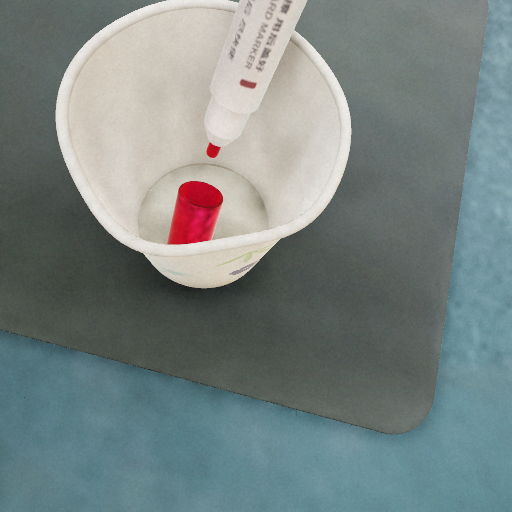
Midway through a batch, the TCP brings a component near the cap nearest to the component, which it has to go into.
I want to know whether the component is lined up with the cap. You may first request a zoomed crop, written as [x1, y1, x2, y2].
[90, 40, 310, 260]
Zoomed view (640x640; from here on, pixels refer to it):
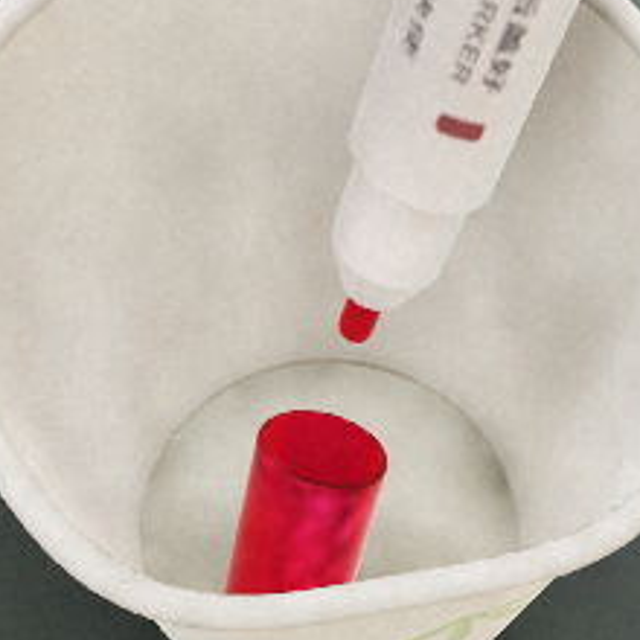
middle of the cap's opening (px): (323, 447)
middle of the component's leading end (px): (351, 336)
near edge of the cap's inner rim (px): (315, 480)
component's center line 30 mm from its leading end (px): (442, 110)
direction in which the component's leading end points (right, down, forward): [-0.36, 0.53, 0.77]
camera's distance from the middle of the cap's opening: 15.8 cm
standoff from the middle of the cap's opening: 15.1 mm
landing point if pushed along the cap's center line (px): (323, 446)
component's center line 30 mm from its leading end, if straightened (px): (420, 66)
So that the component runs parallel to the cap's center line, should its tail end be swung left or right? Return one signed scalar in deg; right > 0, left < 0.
-6
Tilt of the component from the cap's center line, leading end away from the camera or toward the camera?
away
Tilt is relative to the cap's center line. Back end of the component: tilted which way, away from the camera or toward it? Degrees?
Toward the camera, 13°
